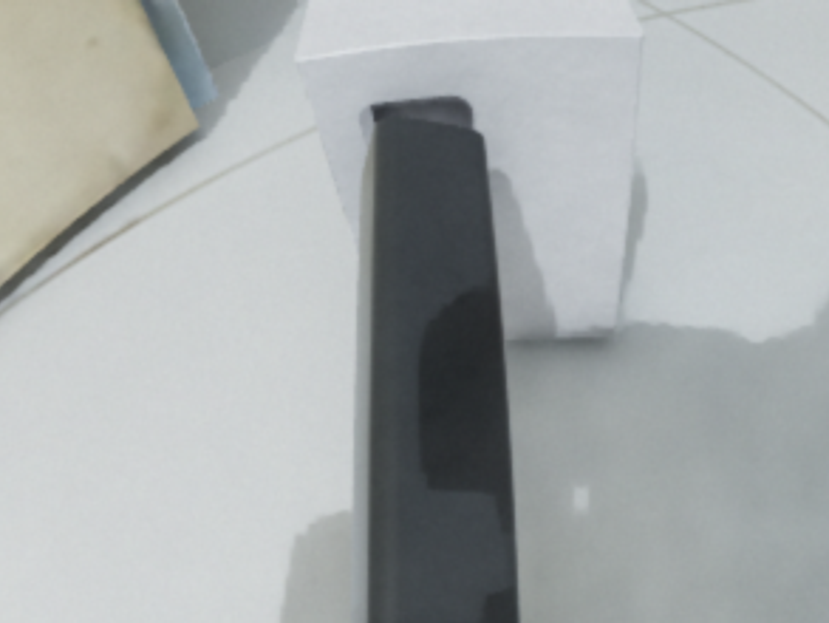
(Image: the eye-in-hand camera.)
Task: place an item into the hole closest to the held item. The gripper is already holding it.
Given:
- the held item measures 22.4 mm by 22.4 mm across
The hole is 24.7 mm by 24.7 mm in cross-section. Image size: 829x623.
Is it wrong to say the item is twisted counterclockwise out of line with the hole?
Yes
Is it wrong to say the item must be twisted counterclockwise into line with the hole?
No
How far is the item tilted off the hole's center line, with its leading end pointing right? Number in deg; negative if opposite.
-1.1
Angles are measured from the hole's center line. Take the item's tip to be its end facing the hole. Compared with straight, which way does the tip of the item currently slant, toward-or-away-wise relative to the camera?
Toward the camera
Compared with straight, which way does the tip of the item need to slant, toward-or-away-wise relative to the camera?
Away from the camera
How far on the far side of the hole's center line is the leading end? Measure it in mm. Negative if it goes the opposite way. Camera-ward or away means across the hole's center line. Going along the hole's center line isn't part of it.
-6
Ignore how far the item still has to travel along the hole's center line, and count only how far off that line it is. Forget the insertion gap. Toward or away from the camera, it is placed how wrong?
Too much toward the camera
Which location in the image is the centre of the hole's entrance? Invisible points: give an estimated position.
[420, 141]
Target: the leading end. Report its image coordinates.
[421, 158]
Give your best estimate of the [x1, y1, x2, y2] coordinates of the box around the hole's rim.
[354, 94, 480, 186]
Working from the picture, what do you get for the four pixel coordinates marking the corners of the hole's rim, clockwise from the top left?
[354, 106], [470, 94], [480, 176], [376, 186]
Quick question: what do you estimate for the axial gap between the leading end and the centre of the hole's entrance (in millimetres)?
15
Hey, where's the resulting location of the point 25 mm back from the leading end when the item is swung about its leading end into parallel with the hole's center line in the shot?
[421, 235]
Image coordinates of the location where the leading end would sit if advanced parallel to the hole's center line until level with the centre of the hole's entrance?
[421, 119]
